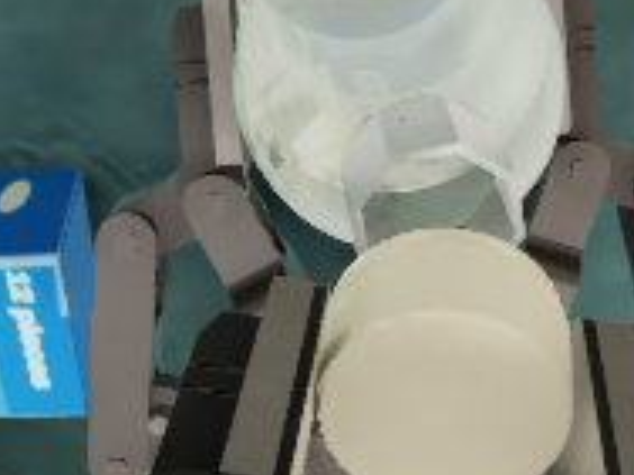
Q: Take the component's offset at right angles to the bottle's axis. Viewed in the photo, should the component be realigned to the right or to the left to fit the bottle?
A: Right
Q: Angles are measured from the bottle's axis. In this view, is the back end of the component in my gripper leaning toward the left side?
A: Yes
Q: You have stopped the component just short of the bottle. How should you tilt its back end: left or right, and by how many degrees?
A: Right, 9°
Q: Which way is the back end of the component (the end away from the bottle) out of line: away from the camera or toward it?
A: Toward it
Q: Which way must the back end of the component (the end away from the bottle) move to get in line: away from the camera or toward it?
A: Away from the camera
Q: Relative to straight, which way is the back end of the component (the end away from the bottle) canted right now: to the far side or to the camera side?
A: Camera side
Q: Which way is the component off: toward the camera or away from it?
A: Away from the camera, 3.5 mm.
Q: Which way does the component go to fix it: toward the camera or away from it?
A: Toward the camera, 3.5 mm.
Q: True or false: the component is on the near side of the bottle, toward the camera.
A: False
